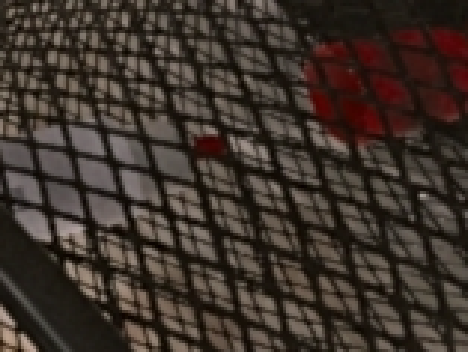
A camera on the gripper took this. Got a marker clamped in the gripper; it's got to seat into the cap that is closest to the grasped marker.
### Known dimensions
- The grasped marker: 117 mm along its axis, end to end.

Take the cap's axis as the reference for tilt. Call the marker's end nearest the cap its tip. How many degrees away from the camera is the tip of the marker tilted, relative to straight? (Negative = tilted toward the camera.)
7°

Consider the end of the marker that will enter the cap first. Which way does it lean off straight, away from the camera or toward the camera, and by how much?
Away from the camera, 7°

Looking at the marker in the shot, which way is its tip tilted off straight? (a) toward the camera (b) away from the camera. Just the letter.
b

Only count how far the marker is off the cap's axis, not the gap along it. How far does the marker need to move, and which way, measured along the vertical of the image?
2.8 mm toward the top

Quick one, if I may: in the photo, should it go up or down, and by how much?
Up, 2.8 mm

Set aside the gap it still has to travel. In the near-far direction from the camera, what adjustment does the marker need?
Move it farther from the camera.
